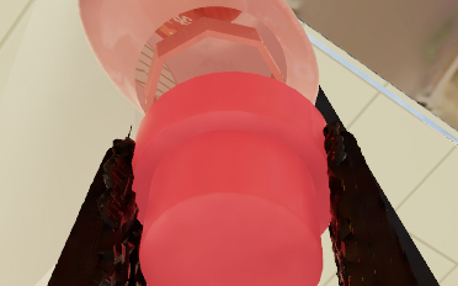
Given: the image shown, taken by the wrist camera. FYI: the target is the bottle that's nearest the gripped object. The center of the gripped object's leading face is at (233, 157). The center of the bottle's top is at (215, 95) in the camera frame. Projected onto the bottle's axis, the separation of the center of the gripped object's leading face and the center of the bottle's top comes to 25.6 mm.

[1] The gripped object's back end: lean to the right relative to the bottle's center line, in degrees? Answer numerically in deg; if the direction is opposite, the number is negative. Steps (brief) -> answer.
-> Leading end at (233, 157)
20 mm back along its center line: (231, 234)
If it were straight, that would be at (252, 224)
The difference has a component of 23.6 px to the left
At about 6.34 px/mm, that's 23.6 / 6.34 = 3.7 mm
Its back end leans asin(3.7 / 20) = 11° that way, so its leading end points to the right
So: -11
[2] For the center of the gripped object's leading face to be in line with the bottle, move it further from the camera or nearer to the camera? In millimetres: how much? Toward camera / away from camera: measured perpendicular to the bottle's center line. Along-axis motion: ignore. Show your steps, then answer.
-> Leading end at (233, 157), bottle at (215, 95)
Gap along the axis ≈ 25.6 mm
Pushed straight on, it lands at (215, 94)
Its miss has a component of 0.7 px nearer to the camera
Scale that way ≈ 4.15 px/mm
Offset = 0.7 / 4.15 = 0.2 mm
So: 0.2 mm further
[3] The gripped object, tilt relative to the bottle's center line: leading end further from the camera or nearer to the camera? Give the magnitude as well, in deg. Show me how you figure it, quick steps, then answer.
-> Leading end at (233, 157)
20 mm back along its center line: (231, 234)
If it were straight, that would be at (252, 224)
The difference has a component of 5.0 px further from the camera
At about 5.19 px/mm, that's 5.0 / 5.19 = 1.0 mm
Its back end leans asin(1.0 / 20) = 3° that way, so its leading end points nearer to the camera
So: 3 deg nearer
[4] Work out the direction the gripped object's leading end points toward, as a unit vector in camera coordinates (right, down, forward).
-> [0.08, -0.46, 0.88]
